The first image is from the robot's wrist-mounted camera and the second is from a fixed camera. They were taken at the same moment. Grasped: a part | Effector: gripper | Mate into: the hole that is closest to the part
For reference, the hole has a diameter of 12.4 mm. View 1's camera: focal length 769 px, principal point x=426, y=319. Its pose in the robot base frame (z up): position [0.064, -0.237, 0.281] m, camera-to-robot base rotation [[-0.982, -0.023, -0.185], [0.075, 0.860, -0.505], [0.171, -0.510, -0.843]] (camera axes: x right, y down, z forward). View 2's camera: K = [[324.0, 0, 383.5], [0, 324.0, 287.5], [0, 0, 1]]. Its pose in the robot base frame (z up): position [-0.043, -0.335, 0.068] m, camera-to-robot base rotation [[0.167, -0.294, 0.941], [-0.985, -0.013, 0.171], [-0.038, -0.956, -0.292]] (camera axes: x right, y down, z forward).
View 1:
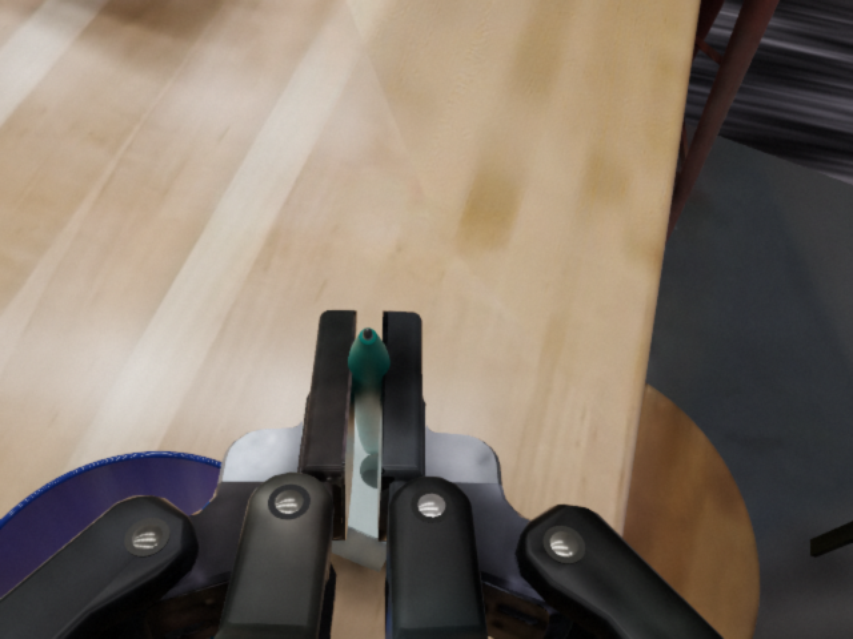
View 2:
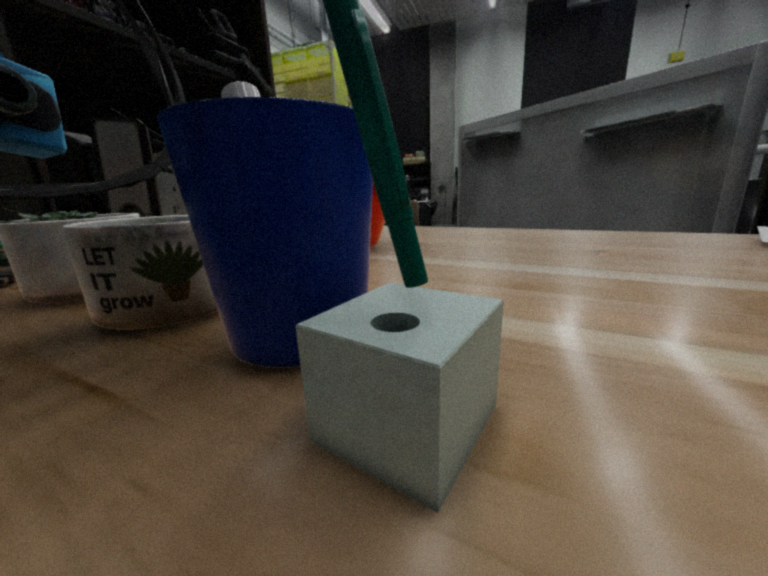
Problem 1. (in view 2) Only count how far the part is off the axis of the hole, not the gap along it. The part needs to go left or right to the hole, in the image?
Left
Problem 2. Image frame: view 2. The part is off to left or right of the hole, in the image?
Right
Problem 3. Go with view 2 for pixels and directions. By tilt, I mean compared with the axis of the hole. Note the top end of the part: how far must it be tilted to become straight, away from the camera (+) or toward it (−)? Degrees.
-9°
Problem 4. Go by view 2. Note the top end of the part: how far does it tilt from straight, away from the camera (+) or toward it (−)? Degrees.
9°
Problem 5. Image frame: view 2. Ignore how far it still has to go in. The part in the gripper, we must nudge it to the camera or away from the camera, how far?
To the camera, 2 mm.
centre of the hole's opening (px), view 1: x=378, y=470
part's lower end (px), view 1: x=371, y=445
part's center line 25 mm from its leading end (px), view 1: x=371, y=435
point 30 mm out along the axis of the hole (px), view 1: x=390, y=436
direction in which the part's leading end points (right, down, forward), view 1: [-0.06, 0.28, 0.96]
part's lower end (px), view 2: x=417, y=285
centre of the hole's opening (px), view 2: x=395, y=321
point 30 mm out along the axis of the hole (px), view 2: x=391, y=197
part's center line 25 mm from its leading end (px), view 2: x=390, y=185
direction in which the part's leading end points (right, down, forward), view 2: [0.26, 0.96, 0.12]
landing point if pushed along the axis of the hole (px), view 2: x=417, y=317
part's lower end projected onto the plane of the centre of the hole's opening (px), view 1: x=369, y=455
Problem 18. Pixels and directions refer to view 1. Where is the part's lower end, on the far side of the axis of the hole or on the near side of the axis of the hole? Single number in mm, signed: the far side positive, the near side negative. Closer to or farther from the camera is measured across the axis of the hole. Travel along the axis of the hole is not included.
+4
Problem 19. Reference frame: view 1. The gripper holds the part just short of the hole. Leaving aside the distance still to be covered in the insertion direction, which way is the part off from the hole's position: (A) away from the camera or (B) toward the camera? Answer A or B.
A
